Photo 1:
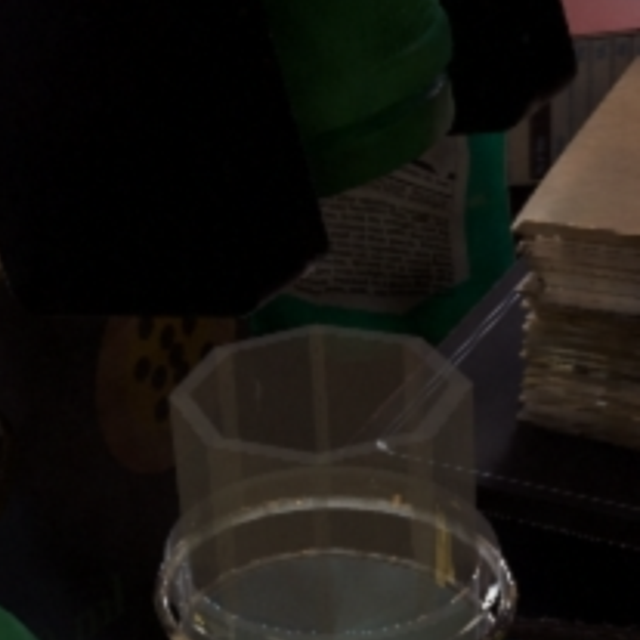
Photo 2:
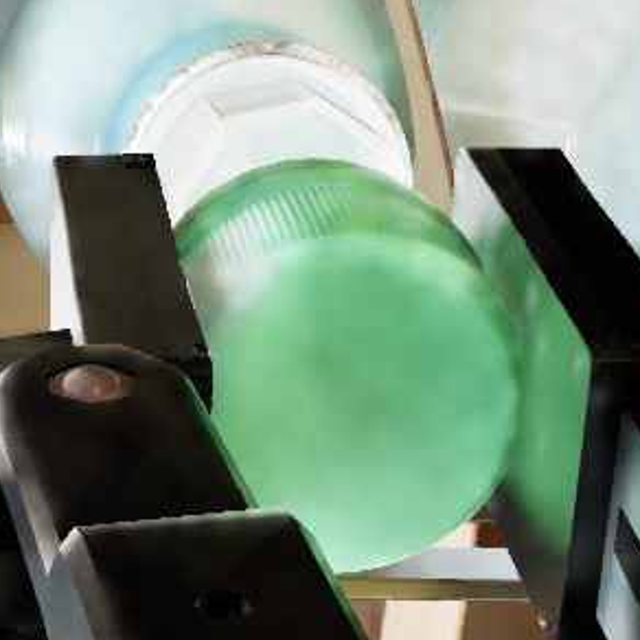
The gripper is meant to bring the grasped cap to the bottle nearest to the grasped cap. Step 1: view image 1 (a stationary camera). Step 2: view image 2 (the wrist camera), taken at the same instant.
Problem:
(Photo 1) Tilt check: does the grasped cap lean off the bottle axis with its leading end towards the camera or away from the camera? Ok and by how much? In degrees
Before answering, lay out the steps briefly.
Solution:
If it were straight, the grasped cap would be seen about 68° from end-on
It's seen about 71° from end-on
Its tail end leans 71 - 68 = 3° away from the camera, so its leading end points towards the camera
=> 3° towards
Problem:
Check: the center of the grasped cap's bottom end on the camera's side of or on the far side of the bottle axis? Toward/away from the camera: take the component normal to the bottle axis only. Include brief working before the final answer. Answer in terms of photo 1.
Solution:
Photo 1: leading end at (266, 152), bottle at (315, 389)
Photo 2: leading end at (302, 317), bottle at (291, 224)
Let g be the gap along the axis, d the offset away from photo 1's camera, and s the offset to the right in photo 1
s ≈ -2.2 mm
In photo 1 it looks 17.0 mm out along the axis: 0.87 g + 0.49 d = 17.0
In photo 2 it looks -3.5 mm across the axis (right is positive): -1.0 d + 0.03 s = -3.5
Solving: g = 17.6 mm, d = 3.4 mm
=> Far side
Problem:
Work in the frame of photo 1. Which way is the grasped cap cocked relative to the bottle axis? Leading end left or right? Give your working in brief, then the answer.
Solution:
Leading end at (266, 152)
10 mm back along its center line: (237, 19)
If it were straight, that would be at (256, 17)
The difference has a component of 19.3 px left
At about 15.33 px/mm, that's 19.3 / 15.33 = 1.3 mm
Its tail end leans asin(1.3 / 10) = 7° that way, so its leading end points right
=> Right
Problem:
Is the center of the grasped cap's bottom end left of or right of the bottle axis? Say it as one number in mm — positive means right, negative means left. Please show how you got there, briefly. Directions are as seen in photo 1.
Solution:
Leading end at (266, 152), bottle at (315, 389)
Gap along the axis ≈ 17.6 mm
Pushed straight on, it lands at (282, 369)
Its miss has a component of 31.9 px left
Scale that way ≈ 14.28 px/mm
Offset = 31.9 / 14.28 = 2.2 mm
=> -2.2
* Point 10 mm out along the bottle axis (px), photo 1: (307, 267)
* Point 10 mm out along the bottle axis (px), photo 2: (308, 247)
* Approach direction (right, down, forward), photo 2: [0.02, -0.29, 0.96]
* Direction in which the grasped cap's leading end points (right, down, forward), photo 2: [-0.01, -0.42, 0.91]
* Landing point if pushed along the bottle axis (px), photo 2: (272, 270)
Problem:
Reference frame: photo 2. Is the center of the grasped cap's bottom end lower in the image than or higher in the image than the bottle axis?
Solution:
Lower
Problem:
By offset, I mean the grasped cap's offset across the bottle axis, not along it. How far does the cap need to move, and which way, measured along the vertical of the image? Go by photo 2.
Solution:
3.9 mm toward the top
